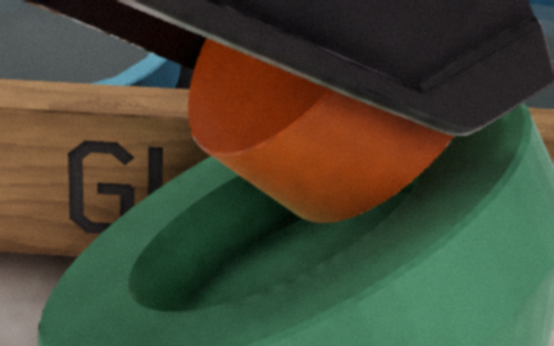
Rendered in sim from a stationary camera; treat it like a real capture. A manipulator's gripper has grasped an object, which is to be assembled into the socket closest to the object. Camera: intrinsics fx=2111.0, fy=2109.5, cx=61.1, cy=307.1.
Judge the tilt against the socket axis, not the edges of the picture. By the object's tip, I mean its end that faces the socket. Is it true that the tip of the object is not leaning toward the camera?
Yes
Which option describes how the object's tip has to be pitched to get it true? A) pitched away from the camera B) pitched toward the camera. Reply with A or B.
B
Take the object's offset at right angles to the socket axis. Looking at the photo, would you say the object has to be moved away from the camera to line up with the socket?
Yes
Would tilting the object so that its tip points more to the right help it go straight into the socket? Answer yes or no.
no
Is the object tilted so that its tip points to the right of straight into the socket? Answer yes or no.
yes
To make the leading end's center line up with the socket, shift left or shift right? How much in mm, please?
left, 18.6 mm
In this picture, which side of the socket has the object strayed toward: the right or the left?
It has strayed toward the right.
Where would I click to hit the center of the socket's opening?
(273, 217)
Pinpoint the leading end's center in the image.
(391, 86)
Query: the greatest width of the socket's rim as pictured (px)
328 px
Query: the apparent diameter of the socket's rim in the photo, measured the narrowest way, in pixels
116 px
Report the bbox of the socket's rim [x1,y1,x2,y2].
[128, 130, 425, 311]
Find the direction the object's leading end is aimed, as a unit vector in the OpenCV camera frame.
[0.77, 0.48, 0.42]
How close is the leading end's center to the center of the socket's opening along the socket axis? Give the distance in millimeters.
8.6 mm
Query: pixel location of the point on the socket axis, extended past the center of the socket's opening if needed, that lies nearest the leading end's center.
(242, 155)
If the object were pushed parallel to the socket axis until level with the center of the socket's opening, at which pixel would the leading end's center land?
(421, 149)
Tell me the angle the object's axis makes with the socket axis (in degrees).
27°
